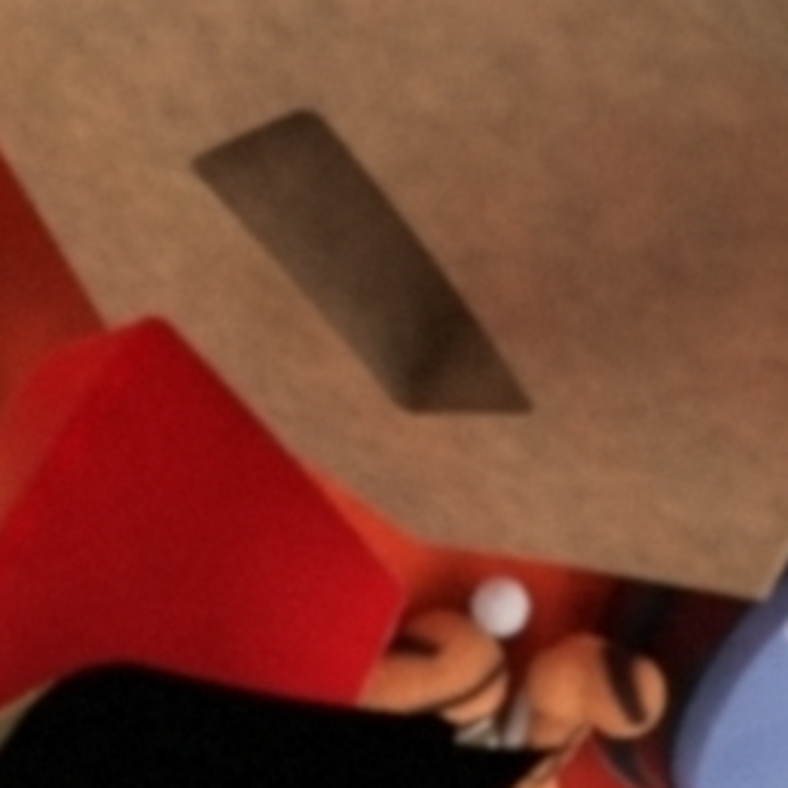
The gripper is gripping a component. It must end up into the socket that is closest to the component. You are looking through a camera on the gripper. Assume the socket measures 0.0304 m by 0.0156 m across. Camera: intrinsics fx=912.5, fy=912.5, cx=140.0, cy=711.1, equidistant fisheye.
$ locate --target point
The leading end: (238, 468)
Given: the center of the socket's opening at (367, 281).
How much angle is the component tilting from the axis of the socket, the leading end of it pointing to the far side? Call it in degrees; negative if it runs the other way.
8

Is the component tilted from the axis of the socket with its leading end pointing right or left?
Left

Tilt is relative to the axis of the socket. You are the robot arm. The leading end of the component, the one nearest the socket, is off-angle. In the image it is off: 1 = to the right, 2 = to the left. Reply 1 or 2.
2

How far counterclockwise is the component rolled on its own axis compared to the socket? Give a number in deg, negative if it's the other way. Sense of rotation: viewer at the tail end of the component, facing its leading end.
-1

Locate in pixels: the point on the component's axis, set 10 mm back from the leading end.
(170, 585)

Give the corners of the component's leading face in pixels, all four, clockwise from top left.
(42, 348), (163, 299), (419, 591), (287, 586)

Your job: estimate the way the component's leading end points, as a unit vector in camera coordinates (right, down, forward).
[0.48, -0.85, 0.21]

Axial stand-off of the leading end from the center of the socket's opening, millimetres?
19 mm

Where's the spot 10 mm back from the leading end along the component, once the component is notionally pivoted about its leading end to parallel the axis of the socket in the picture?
(158, 584)

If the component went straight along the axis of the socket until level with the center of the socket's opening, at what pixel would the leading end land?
(369, 281)
